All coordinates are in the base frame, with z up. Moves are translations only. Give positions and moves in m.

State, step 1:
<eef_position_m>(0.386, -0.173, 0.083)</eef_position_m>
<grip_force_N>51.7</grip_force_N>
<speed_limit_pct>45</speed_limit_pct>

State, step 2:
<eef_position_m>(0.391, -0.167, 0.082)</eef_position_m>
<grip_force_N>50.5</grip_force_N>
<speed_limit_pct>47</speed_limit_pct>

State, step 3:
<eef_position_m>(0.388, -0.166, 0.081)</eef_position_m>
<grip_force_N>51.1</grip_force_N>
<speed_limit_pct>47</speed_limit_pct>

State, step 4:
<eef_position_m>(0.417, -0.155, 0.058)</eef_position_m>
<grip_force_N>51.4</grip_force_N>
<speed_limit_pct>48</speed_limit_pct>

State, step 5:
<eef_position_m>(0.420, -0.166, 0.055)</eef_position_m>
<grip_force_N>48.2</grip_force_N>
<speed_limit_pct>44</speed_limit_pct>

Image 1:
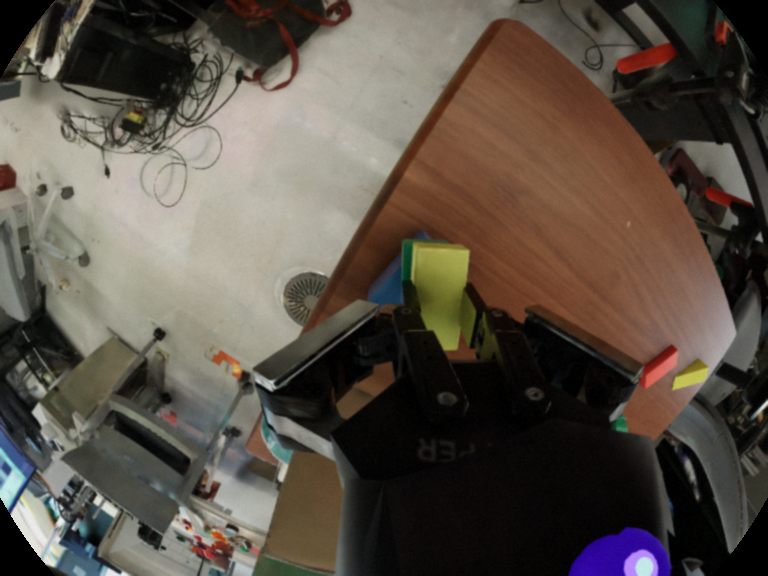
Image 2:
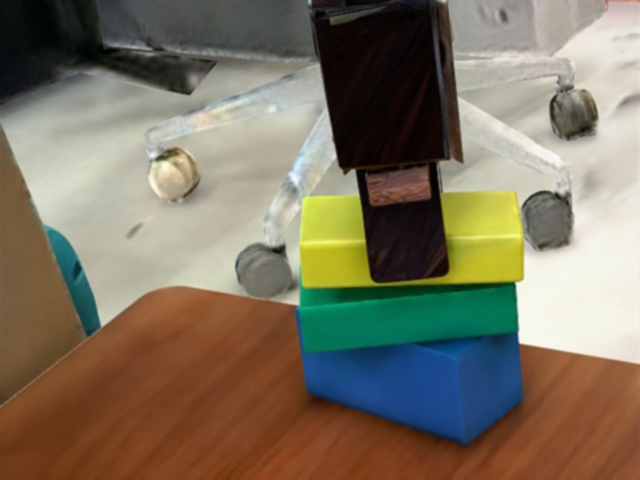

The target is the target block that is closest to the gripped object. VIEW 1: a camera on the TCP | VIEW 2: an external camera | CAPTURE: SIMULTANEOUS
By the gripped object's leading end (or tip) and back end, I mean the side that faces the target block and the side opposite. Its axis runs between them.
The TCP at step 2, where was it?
(0.391, -0.167, 0.082)
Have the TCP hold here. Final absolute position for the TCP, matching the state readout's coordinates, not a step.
(0.420, -0.166, 0.055)
